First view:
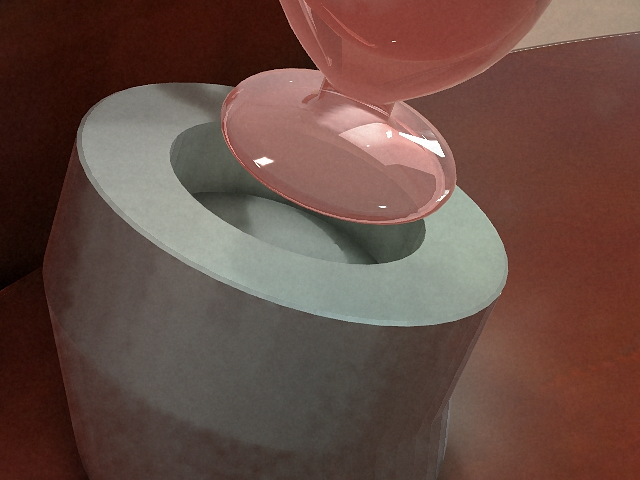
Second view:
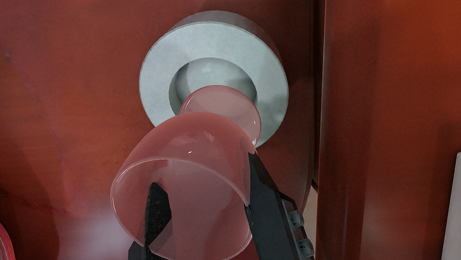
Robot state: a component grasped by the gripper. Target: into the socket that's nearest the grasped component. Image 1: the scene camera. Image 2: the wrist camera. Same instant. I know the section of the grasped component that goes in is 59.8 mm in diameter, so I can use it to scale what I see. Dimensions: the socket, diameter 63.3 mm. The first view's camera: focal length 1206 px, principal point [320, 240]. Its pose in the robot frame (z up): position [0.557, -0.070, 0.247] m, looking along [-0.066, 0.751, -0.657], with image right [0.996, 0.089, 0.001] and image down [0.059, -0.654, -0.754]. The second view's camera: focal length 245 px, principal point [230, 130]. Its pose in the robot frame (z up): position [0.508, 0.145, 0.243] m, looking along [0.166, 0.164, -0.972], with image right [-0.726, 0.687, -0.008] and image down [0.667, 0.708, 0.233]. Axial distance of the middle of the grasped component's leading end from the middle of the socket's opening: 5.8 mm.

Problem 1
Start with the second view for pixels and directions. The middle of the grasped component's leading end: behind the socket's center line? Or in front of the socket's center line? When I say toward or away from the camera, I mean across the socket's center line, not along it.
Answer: Behind
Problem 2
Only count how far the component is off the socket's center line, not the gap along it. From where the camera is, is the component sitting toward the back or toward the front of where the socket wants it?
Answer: back
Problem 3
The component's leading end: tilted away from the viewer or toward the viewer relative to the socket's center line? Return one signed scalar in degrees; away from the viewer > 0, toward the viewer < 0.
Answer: 6
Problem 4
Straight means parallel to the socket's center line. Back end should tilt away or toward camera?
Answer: away
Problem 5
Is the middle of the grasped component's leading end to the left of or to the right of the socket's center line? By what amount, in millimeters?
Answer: 8.6 mm right
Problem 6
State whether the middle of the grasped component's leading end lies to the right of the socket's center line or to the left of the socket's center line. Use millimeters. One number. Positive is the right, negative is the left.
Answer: 8.6
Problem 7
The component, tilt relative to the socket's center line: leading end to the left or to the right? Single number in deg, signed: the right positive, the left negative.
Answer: 6
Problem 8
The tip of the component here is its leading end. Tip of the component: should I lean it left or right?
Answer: Left.
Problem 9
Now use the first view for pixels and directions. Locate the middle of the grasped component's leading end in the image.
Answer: [337, 150]
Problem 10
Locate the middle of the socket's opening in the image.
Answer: [300, 187]
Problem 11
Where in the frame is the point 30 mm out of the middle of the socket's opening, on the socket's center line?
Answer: [342, 74]
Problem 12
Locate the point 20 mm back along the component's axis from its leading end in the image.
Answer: [362, 82]
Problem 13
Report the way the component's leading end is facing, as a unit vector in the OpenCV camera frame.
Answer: [-0.28, 0.76, 0.59]
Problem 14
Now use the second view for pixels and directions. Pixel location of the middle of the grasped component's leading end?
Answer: [220, 124]
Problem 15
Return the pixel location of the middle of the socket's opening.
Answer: [212, 101]
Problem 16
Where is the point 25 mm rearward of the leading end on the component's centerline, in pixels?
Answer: [212, 141]
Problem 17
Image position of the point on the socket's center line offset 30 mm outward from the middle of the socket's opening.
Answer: [206, 125]
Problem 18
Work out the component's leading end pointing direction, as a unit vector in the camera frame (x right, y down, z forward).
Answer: [0.15, -0.46, 0.87]
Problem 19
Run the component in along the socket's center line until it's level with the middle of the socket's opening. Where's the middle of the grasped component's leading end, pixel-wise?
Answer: [220, 119]
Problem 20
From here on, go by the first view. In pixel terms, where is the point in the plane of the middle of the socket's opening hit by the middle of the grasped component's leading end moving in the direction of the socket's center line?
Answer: [329, 170]
